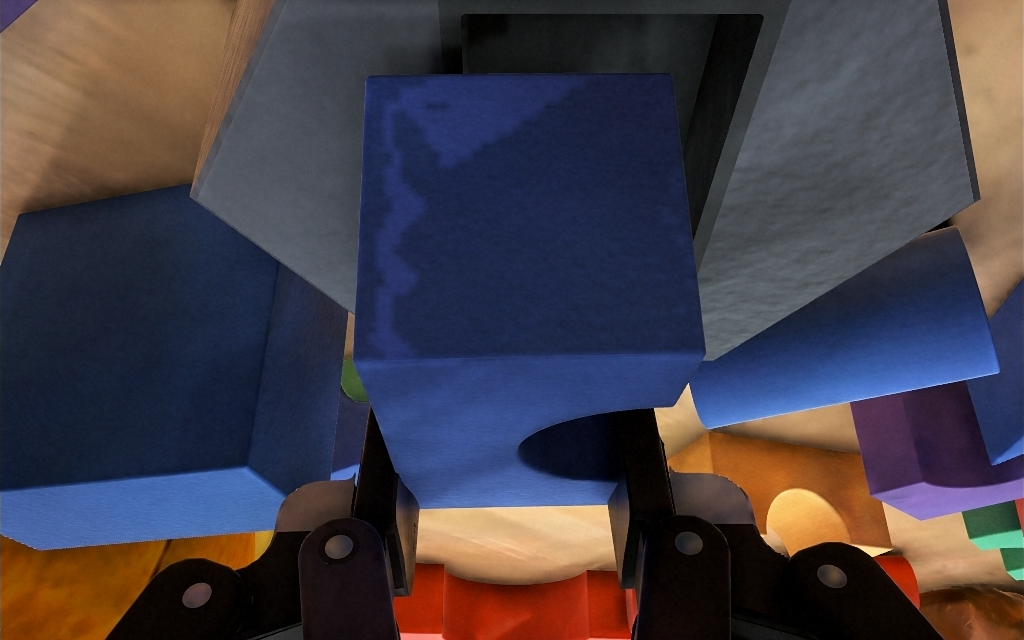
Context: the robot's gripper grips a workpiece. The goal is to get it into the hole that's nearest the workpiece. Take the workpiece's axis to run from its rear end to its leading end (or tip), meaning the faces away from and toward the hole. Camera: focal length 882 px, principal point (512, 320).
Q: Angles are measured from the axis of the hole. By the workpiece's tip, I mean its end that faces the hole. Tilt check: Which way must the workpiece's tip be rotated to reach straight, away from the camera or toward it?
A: The tip must be rotated 7° away from the camera.
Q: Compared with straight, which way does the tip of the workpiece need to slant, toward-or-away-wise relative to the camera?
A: Away from the camera
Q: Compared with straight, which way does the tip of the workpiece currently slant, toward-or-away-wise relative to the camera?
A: Toward the camera
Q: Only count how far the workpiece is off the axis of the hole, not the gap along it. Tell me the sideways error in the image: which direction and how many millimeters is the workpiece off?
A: Left, 12 mm
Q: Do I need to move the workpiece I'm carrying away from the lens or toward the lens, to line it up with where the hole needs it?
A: I need to move it away from the lens.
